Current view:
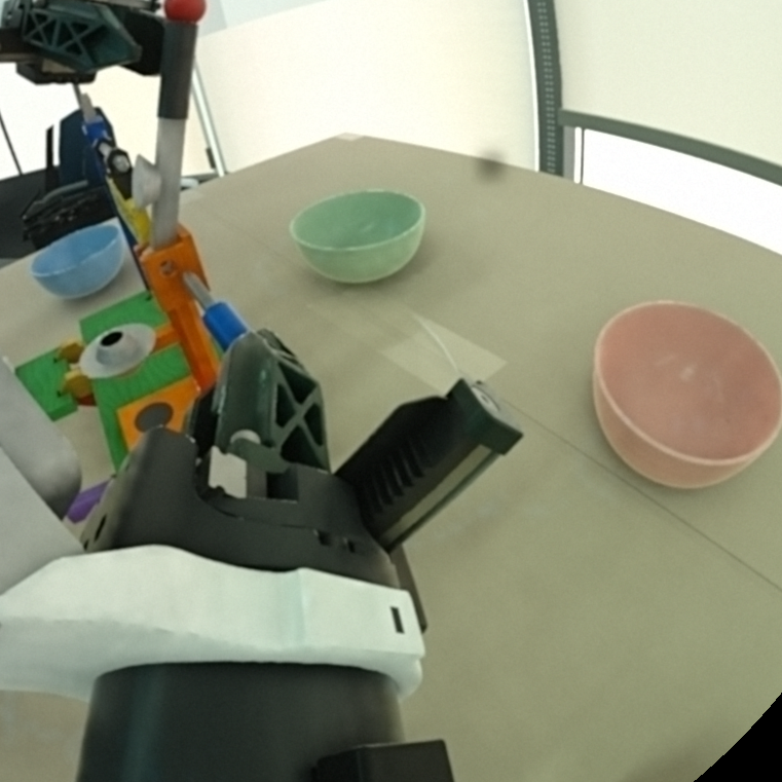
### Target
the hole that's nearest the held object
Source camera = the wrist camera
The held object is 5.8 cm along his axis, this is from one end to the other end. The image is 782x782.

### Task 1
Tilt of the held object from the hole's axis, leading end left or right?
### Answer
Left

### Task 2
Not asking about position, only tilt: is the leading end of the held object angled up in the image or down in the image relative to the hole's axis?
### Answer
Up

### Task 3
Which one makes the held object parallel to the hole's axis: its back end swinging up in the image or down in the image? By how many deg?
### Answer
Up, 19°

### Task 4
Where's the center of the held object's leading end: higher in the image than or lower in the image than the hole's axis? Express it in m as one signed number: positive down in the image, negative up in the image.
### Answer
+0.0027

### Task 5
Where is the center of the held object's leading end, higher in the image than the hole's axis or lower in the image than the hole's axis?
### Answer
Lower
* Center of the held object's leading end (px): [185, 274]
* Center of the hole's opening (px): [167, 268]
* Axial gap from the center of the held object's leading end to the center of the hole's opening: 0.0027 m
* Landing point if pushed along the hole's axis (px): [184, 272]
